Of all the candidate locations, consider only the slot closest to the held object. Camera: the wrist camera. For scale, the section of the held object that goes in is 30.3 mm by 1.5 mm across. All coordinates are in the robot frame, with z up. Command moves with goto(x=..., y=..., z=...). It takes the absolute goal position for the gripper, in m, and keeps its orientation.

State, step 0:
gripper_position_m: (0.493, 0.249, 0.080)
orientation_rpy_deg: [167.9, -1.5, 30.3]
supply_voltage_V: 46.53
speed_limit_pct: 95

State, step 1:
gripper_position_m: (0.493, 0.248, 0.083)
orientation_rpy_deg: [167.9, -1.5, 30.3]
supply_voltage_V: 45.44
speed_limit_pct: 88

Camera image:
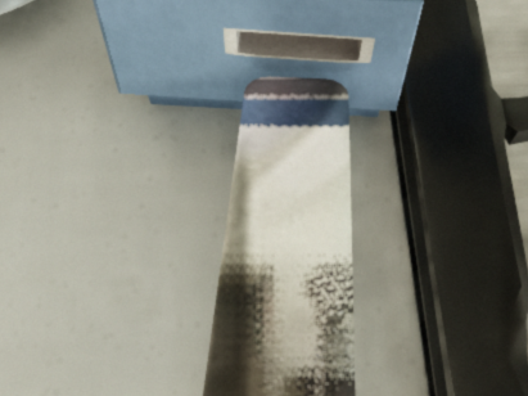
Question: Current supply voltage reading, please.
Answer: 45.44 V

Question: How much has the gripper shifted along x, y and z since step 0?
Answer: (0.000, -0.001, 0.003)
